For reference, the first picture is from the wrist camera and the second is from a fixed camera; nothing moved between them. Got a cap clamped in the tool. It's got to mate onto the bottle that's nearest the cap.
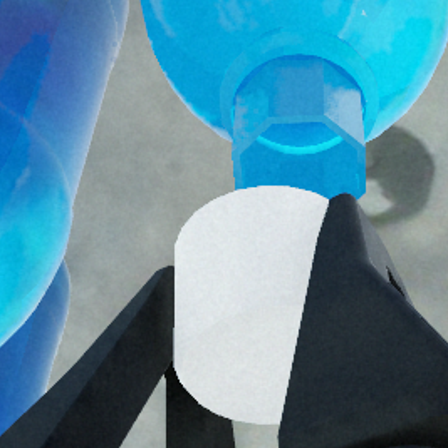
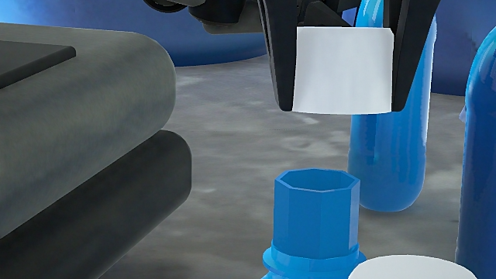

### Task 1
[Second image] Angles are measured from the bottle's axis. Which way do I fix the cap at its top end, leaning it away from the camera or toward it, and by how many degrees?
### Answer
Toward the camera, 8.9°
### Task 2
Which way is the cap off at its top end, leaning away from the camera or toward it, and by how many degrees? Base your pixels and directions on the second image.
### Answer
Away from the camera, 8.9°
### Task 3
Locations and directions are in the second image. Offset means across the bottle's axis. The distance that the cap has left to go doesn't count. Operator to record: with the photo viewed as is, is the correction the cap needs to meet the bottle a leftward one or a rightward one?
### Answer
Leftward
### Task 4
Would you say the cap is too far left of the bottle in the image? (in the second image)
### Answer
No
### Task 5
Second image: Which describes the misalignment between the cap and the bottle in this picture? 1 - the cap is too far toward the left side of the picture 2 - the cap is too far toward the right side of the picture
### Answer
2
